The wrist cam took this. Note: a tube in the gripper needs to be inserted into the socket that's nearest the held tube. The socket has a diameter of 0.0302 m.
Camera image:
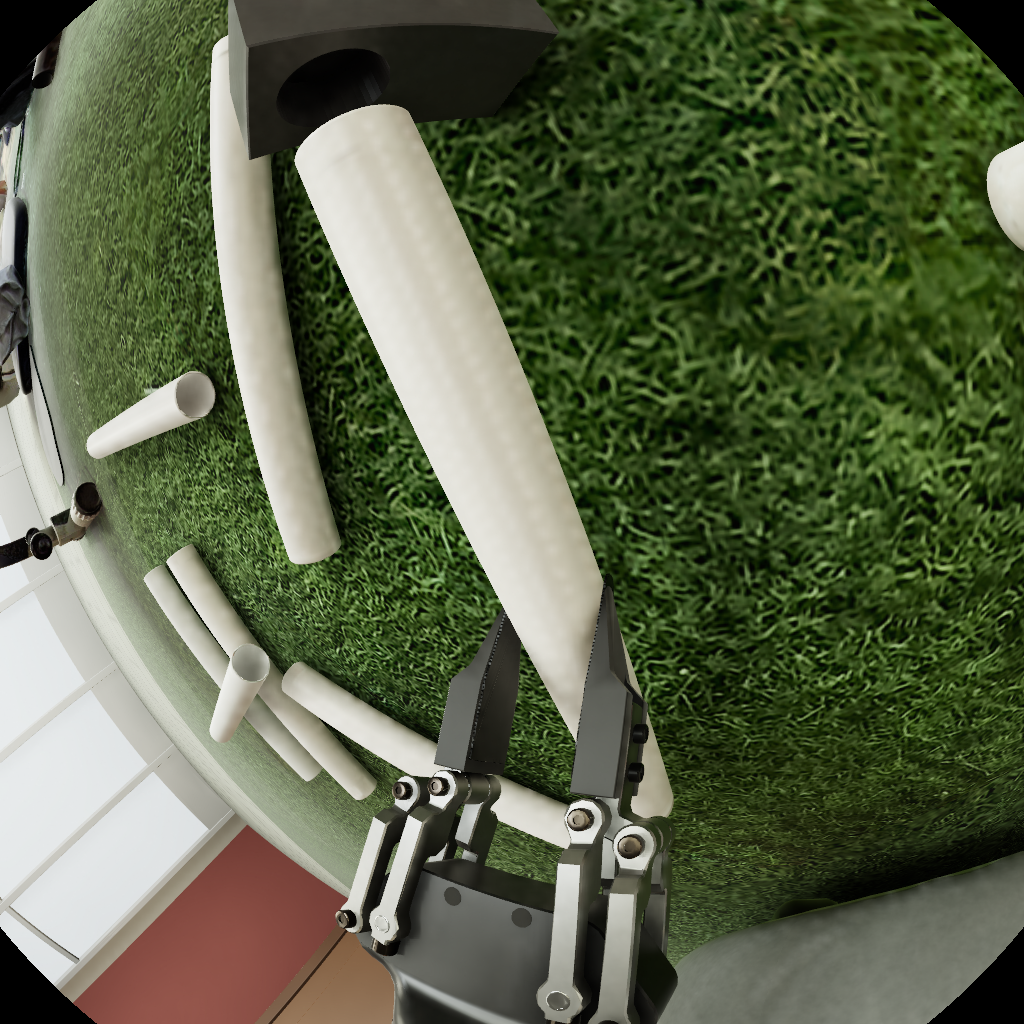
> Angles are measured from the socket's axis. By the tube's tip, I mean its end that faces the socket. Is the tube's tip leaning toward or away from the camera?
It's leaning toward the camera.

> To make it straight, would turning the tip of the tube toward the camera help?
No

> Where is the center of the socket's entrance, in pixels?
[334, 89]

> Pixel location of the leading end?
[352, 139]

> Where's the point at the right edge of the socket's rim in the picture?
[390, 68]

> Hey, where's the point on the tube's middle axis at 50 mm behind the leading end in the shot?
[430, 312]

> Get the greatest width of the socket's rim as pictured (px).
120 px

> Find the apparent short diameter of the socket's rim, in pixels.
68 px

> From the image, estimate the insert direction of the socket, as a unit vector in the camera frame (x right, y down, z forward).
[-0.37, -0.89, -0.27]

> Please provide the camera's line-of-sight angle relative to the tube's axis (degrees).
62°

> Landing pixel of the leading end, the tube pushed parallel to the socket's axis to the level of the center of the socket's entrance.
[331, 89]

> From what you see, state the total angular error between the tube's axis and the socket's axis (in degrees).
8°
